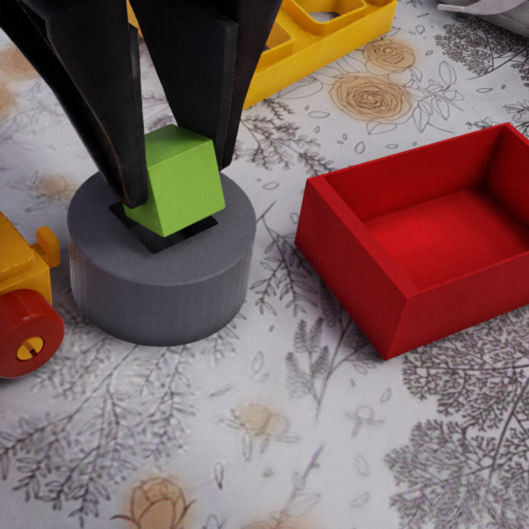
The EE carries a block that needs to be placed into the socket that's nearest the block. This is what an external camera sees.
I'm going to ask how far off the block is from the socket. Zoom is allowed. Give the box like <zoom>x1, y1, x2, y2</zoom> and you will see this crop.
<zoom>50, 80, 310, 340</zoom>
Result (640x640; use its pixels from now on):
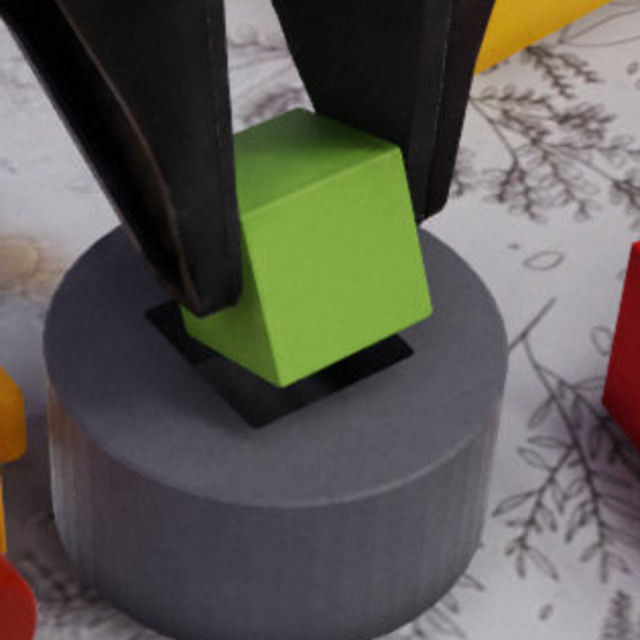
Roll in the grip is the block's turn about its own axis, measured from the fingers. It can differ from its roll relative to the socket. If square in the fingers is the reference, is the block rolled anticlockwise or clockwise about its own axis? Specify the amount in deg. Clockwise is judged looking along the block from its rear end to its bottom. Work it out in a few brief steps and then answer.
Across its bottom, its midline runs from (231, 363) to (383, 290)
Square in the fingers, that would run from (232, 363) to (382, 290)
So it's rolled about 1° clockwise
So: clockwise, 1 deg
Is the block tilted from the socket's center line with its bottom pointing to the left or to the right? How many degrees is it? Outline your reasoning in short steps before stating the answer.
Bottom at (309, 326)
20 mm back along its center line: (278, 192)
If it were straight, that would be at (315, 212)
The difference has a component of 38.1 px to the left
At about 7.73 px/mm, that's 38.1 / 7.73 = 4.9 mm
Its rear end leans asin(4.9 / 20) = 14° that way, so its bottom points to the right
So: right, 14 deg
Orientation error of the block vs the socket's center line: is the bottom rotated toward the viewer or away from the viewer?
toward
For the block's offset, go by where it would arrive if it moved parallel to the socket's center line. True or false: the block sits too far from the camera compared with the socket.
False
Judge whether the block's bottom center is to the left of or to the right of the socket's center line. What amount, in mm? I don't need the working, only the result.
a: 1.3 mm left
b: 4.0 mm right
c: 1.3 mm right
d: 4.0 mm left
b
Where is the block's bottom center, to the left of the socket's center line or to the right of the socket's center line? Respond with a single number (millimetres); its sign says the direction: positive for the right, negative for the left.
+4.0
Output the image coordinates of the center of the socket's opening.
(279, 333)
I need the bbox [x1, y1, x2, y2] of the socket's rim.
[141, 243, 417, 430]
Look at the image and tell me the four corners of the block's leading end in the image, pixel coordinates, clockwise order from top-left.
(185, 335), (334, 266), (436, 316), (281, 391)
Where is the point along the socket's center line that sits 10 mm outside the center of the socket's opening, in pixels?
(281, 278)
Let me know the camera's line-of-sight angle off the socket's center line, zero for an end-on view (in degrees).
47 deg
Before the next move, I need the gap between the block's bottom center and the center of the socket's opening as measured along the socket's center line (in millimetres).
5.8 mm
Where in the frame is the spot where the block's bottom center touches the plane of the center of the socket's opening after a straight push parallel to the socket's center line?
(307, 357)
